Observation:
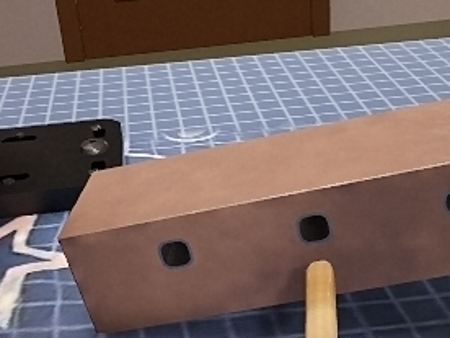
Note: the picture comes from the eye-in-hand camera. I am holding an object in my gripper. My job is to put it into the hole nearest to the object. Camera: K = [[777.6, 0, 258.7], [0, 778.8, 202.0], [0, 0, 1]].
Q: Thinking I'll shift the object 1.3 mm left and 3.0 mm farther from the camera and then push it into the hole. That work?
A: Not yet. That move goes the wrong way. Move the object 1.3 mm left and 3.0 mm closer to the camera. Then slide it straight in.
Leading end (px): [320, 268]
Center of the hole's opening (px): [314, 228]
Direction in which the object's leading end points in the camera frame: [0.06, -0.45, 0.89]
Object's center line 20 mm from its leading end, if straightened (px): [321, 314]
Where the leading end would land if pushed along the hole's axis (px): [319, 237]
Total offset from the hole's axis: 3.3 mm
